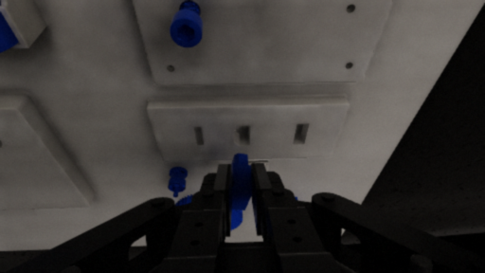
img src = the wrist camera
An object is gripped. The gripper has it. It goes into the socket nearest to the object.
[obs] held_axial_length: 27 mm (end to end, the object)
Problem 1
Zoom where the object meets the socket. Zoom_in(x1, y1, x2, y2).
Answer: zoom_in(190, 100, 310, 220)
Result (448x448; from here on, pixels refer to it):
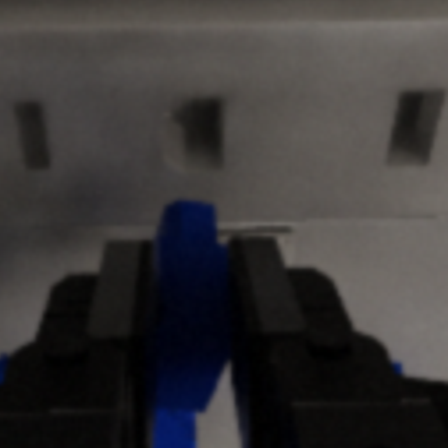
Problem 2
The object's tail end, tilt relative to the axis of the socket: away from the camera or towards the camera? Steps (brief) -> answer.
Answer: Leading end at (179, 235)
20 mm back along its center line: (182, 332)
If it were straight, that would be at (183, 339)
The difference has a component of 6.4 px towards the camera
At about 3.52 px/mm, that's 6.4 / 3.52 = 1.8 mm
Its tail end leans asin(1.8 / 20) = 5° that way, so its leading end points away from the camera
Answer: Towards
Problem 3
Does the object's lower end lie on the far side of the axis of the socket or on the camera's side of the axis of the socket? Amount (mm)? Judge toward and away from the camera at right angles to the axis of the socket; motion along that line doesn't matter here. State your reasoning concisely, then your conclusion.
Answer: Leading end at (179, 235), socket at (194, 137)
Gap along the axis ≈ 14.9 mm
Pushed straight in, it lands at (176, 166)
Its miss has a component of 28.6 px away from the camera
Scale that way ≈ 3.84 px/mm
Offset = 28.6 / 3.84 = 7.4 mm
Answer: Far side, 7.4 mm
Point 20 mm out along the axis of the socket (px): (199, 231)
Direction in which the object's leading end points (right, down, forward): [-0.04, -0.68, 0.74]
